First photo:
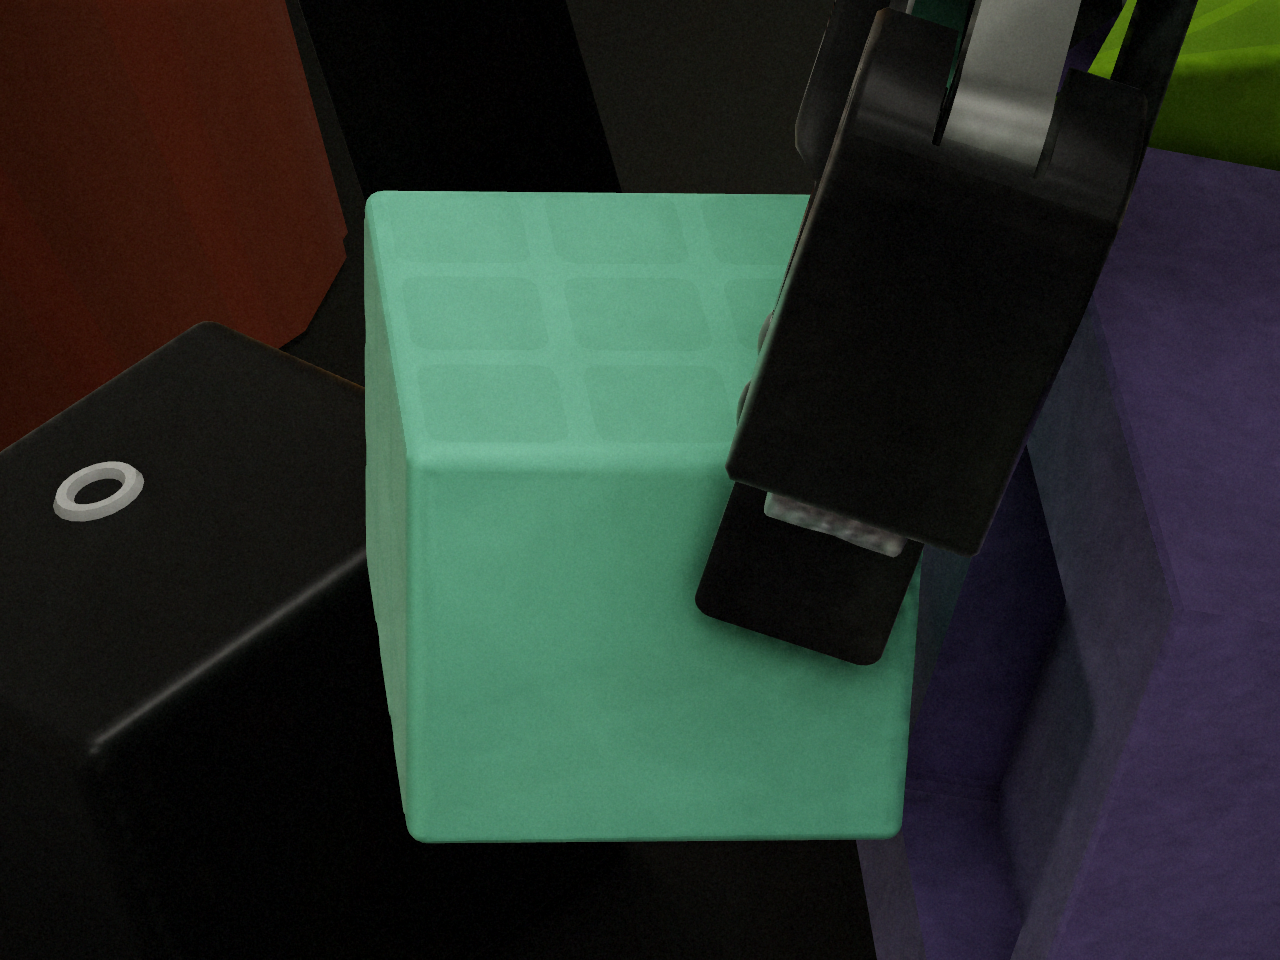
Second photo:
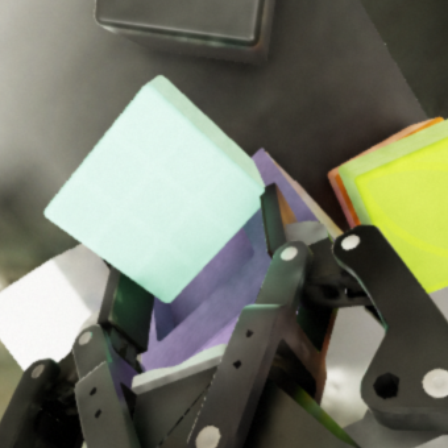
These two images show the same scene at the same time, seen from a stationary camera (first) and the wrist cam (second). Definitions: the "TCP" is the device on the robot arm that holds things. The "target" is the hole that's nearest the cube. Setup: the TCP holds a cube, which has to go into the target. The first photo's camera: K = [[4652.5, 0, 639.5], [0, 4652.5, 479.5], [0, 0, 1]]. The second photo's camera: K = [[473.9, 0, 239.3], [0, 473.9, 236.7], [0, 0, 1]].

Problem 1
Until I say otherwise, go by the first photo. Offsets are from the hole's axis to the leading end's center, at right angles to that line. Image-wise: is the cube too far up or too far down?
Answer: Too far up
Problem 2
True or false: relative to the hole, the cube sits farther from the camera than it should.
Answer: True
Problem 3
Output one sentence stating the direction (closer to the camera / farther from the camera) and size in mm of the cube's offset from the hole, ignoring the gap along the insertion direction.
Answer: The cube is 12.2 mm farther from the camera.
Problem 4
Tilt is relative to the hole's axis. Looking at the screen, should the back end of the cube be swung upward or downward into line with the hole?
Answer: upward
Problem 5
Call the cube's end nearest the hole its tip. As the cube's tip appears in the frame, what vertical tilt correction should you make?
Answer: Tip tilted down
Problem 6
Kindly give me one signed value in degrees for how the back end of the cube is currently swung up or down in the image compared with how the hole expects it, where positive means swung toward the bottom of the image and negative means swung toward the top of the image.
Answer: +12°
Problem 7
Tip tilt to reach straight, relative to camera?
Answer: 4° away from the camera.
